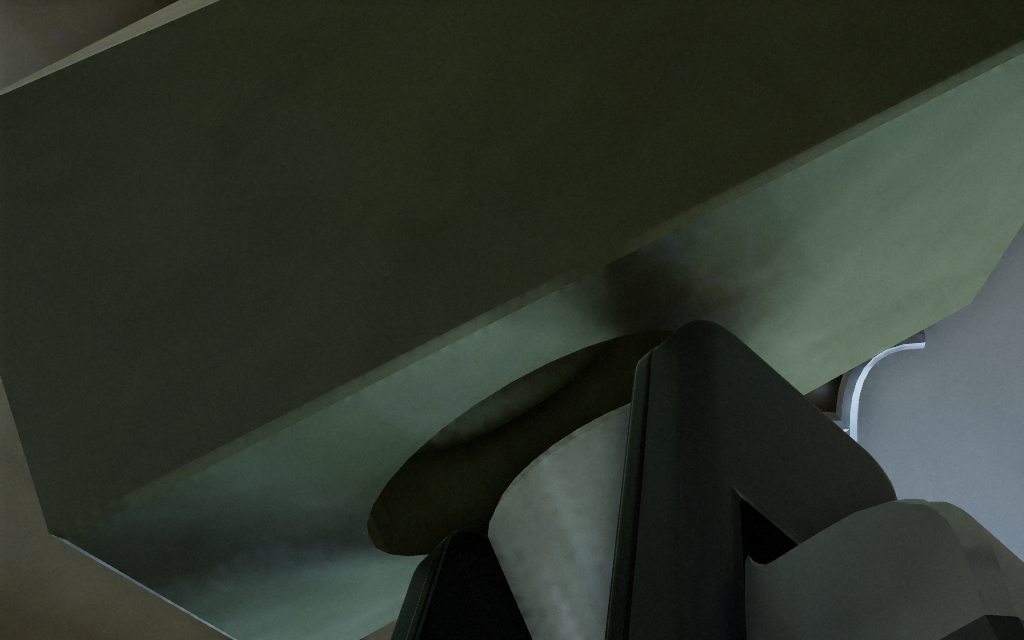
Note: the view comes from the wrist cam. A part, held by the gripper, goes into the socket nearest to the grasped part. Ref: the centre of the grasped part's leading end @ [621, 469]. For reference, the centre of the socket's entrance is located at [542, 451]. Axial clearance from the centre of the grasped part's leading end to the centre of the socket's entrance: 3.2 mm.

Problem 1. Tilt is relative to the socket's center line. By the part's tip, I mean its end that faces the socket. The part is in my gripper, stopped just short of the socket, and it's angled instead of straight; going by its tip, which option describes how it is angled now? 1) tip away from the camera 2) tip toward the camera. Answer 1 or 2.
1
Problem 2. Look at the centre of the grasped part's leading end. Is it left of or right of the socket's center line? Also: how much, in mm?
5 mm right
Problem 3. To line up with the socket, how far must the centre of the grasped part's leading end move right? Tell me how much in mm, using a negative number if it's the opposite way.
-5
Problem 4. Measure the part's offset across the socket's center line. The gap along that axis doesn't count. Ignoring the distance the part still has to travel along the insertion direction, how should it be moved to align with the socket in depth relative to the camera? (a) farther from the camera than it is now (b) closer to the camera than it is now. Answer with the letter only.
b
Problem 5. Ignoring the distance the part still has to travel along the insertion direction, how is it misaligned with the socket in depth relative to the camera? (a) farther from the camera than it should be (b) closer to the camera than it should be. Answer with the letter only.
a
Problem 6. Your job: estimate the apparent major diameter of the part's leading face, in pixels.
299
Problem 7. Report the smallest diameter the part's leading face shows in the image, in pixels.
109
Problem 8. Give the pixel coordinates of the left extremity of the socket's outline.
[379, 550]
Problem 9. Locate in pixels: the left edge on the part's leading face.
[489, 538]
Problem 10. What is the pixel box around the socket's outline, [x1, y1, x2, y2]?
[368, 330, 704, 555]
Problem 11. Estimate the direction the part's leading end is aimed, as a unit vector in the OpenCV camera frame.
[-0.39, -0.76, 0.52]
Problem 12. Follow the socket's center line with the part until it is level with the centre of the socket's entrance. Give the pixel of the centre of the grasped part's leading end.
[602, 438]
